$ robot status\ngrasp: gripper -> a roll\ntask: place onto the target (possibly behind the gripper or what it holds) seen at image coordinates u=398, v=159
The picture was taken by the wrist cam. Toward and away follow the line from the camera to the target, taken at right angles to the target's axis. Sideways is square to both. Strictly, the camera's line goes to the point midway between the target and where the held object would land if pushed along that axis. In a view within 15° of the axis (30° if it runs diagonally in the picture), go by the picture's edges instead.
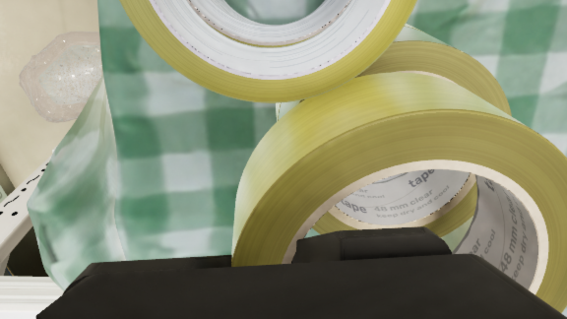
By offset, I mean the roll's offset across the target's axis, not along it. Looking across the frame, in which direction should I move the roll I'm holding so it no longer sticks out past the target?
To the right.
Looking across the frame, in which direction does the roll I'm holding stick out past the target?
To the left.
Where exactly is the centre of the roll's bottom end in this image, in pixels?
[379, 212]
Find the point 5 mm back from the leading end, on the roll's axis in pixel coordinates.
[383, 219]
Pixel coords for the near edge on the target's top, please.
[345, 58]
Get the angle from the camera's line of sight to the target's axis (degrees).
33
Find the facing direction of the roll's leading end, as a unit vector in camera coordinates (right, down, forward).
[-0.09, -0.40, 0.91]
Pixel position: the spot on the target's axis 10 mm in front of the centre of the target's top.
[404, 169]
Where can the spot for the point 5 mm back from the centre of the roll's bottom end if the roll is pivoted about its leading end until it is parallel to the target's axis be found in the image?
[382, 219]
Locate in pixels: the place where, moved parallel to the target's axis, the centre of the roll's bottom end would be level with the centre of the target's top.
[361, 172]
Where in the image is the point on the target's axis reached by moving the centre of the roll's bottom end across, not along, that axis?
[423, 197]
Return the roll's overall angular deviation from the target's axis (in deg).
1
